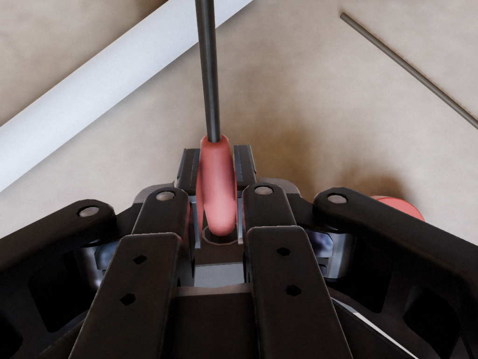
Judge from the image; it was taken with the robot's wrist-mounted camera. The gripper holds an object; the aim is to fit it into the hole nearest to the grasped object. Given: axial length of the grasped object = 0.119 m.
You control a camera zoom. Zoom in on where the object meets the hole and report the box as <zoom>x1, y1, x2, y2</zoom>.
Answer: <zoom>140, 130, 290, 280</zoom>
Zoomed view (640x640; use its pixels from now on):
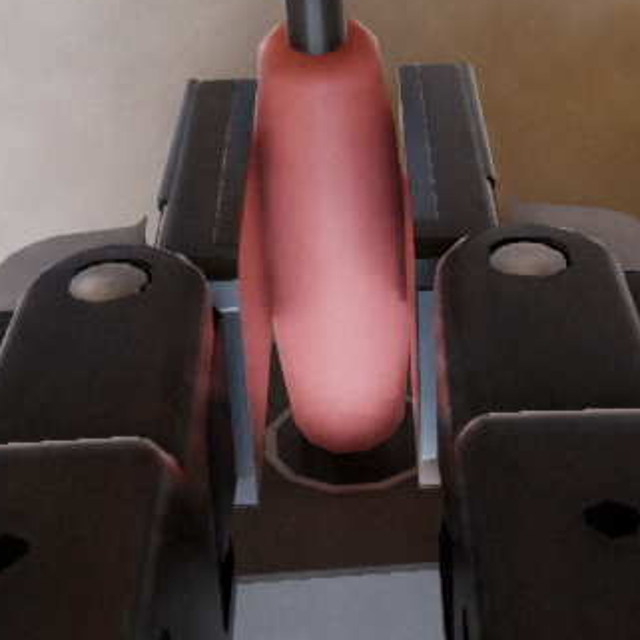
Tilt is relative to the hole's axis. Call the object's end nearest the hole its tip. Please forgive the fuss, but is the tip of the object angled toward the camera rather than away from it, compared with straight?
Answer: No
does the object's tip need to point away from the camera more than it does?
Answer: no
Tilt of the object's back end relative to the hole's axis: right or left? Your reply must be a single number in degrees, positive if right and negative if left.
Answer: -1
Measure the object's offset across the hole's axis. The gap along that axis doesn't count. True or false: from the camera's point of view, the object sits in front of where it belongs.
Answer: True
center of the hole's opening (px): (354, 436)
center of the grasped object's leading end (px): (350, 418)
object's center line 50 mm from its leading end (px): (321, 44)
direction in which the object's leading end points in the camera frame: [0.01, 0.72, 0.70]
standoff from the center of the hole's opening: 2.8 mm
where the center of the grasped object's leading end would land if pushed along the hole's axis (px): (351, 440)
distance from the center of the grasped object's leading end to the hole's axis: 0.7 mm
